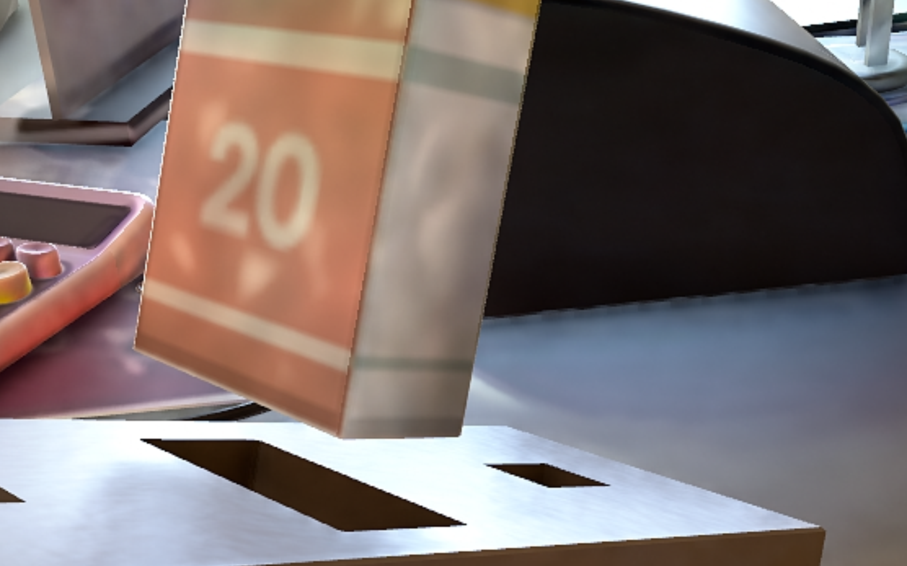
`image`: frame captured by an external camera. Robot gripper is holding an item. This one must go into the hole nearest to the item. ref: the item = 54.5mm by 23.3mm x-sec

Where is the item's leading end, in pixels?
(288, 391)
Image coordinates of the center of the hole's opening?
(294, 479)
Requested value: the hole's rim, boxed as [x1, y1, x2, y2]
[137, 438, 470, 532]
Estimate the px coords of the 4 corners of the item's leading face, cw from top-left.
(130, 349), (246, 353), (463, 437), (341, 440)
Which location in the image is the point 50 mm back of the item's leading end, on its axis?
(342, 66)
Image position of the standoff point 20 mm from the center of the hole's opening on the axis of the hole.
(313, 354)
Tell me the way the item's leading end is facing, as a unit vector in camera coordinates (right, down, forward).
[-0.18, 0.98, 0.13]
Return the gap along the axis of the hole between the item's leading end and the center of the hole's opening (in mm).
14 mm
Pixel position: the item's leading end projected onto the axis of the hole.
(308, 391)
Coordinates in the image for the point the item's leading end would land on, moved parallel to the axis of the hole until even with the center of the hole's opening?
(274, 480)
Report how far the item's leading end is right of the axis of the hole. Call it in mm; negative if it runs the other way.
-3
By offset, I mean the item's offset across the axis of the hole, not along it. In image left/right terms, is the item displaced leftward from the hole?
Yes
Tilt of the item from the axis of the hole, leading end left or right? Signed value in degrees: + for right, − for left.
-0.9
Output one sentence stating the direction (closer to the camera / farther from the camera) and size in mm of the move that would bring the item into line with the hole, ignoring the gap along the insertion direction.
Move it 2 mm farther from the camera.
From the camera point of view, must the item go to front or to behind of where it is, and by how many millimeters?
To behind, 2 mm
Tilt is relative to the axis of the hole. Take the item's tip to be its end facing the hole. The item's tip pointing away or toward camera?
away
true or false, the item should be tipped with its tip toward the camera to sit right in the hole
true
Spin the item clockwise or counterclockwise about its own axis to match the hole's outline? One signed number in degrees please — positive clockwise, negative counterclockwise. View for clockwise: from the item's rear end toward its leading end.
1.7
